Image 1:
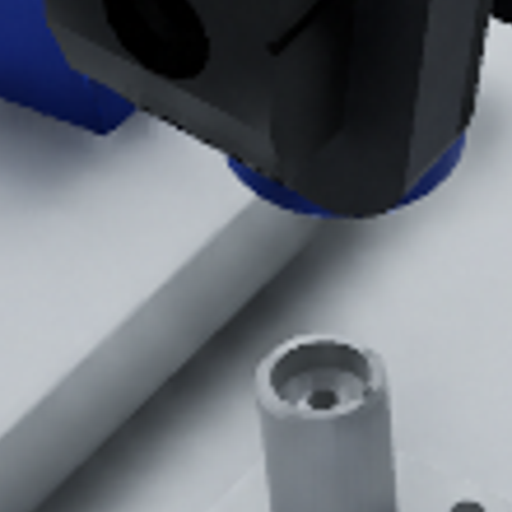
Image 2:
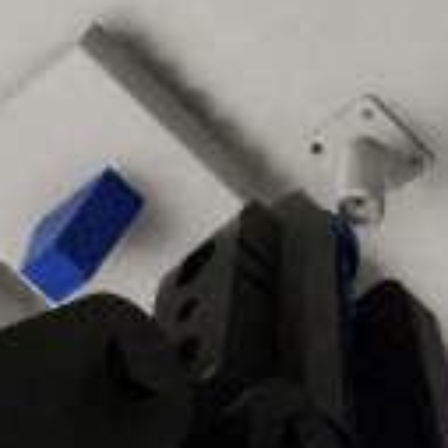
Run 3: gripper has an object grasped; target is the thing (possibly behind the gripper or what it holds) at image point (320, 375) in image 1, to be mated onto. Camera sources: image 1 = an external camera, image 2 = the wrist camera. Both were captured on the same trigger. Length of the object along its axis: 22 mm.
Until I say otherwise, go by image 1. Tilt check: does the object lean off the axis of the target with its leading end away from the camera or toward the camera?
Away

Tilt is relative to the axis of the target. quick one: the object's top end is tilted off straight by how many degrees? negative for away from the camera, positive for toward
+4.4°

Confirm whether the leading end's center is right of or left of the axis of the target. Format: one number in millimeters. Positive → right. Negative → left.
+2.7

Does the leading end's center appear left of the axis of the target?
No

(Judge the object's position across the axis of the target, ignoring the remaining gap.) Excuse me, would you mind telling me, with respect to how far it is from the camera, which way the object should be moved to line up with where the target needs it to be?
Nearer the camera

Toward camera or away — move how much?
6.3 mm toward the camera.

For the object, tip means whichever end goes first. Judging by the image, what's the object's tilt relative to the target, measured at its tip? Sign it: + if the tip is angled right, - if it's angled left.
-3.1°
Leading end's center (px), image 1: (343, 141)
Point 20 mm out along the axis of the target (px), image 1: (293, 117)
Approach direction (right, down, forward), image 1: [0.16, 0.73, 0.66]
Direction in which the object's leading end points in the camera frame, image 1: [0.11, 0.68, 0.72]
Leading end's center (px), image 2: (310, 246)
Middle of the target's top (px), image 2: (358, 211)
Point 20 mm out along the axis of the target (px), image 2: (344, 306)
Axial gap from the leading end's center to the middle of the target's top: 13.2 mm
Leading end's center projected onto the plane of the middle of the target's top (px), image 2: (322, 188)
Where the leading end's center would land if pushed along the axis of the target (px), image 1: (357, 304)

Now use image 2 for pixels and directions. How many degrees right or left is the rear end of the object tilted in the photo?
4.4° right.

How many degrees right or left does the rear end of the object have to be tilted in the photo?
4.4° left.

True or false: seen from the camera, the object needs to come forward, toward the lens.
False
